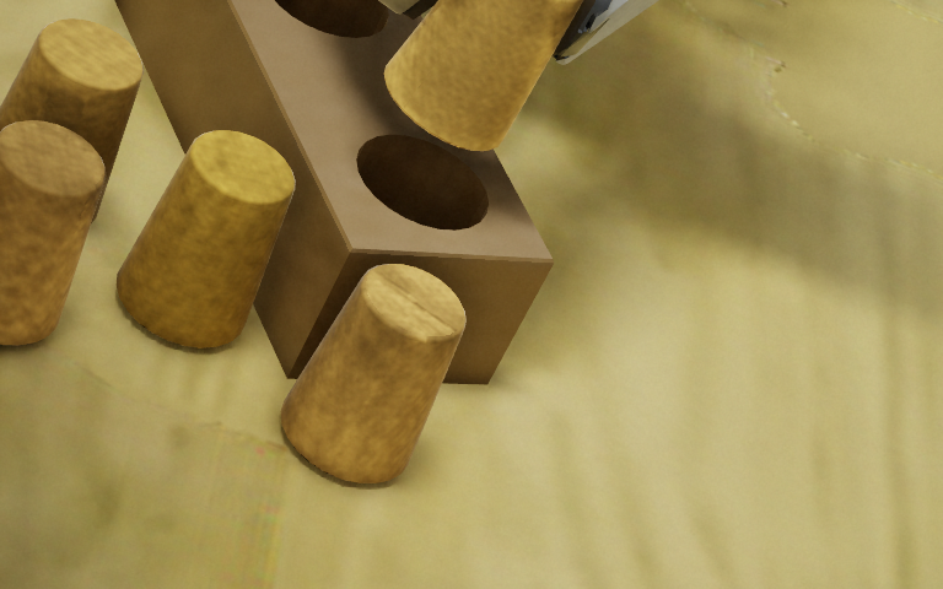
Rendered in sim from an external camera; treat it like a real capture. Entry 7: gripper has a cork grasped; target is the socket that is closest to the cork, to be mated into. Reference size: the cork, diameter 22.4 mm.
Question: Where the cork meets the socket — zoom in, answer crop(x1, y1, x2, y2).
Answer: crop(230, 0, 620, 390)
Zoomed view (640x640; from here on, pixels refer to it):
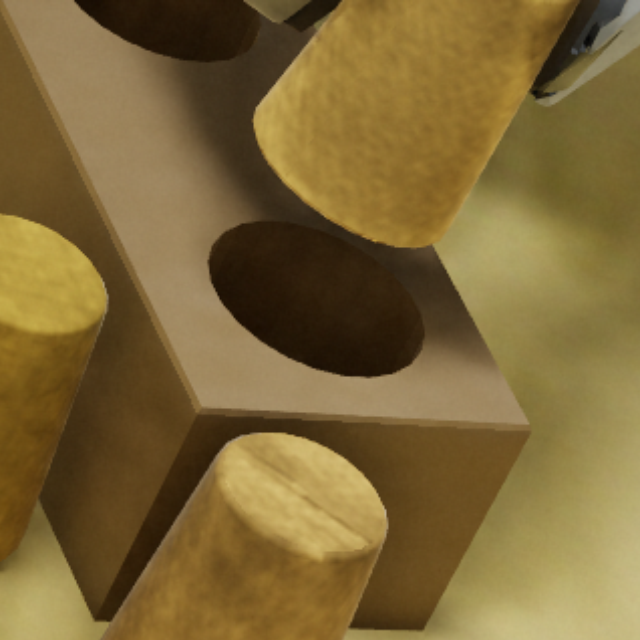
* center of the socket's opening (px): (316, 298)
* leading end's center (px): (348, 175)
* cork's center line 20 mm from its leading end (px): (452, 22)
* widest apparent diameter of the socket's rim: 235 px
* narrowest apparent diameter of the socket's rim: 130 px
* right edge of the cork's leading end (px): (443, 237)
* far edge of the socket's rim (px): (345, 240)
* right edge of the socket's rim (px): (421, 351)
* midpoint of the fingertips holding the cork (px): (460, 41)
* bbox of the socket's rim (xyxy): [207, 220, 425, 377]
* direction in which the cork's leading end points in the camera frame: [-0.51, 0.72, 0.46]
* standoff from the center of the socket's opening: 14.8 mm
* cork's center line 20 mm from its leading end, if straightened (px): (426, 20)

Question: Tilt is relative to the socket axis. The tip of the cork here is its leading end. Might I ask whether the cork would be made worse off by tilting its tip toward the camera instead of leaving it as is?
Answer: Yes

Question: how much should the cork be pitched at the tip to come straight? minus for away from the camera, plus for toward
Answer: -7°

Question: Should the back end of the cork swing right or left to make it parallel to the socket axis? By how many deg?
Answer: left, 7°

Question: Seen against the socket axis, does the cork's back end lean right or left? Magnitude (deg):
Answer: right, 7°
